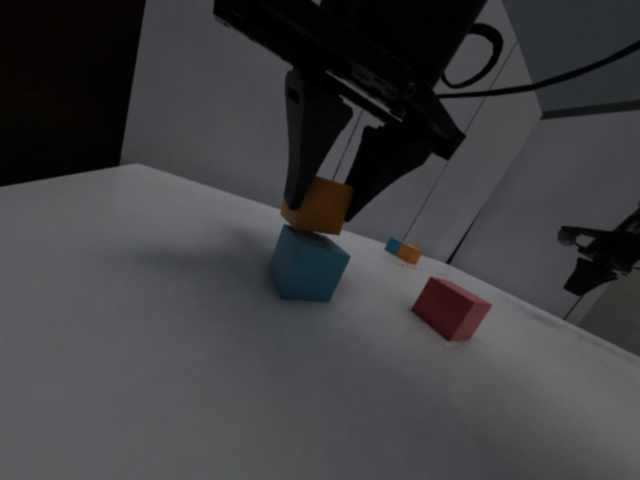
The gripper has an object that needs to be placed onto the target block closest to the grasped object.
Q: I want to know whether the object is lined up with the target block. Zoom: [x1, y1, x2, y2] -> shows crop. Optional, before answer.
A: [260, 140, 410, 290]
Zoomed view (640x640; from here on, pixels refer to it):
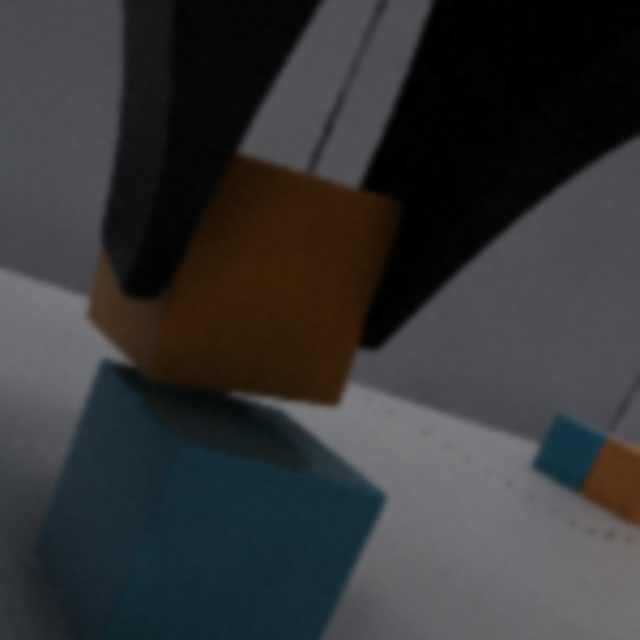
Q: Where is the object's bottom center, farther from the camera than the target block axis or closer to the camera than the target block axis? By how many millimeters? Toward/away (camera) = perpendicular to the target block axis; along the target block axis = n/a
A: Hard to tell from this view: somewhere between 16.0 mm farther and 31.0 mm farther. I'd look again from closer, or from another side.
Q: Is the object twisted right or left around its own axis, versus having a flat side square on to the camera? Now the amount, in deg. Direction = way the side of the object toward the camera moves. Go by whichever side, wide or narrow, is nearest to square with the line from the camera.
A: 27° right
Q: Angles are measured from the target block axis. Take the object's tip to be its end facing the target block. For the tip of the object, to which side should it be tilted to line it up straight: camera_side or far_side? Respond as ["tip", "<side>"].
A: ["tip", "camera_side"]
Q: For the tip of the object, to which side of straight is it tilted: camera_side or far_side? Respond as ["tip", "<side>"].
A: ["tip", "far_side"]
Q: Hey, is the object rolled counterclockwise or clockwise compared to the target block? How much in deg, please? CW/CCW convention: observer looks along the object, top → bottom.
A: 1° counterclockwise
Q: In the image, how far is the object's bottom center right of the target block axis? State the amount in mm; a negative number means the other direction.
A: -9.9
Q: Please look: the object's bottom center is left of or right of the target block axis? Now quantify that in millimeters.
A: 9.9 mm left
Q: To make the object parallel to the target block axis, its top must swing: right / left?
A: right
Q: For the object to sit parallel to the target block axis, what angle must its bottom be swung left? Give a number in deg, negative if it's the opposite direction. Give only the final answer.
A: 6
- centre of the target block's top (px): (240, 422)
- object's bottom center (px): (207, 361)
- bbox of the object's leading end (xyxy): [83, 318, 340, 408]
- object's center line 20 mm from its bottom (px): (233, 264)
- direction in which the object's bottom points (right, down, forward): [-0.27, 0.92, 0.28]
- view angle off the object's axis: 77°
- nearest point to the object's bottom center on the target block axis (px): (248, 403)
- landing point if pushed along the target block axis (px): (200, 378)
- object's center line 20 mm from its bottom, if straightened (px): (244, 267)
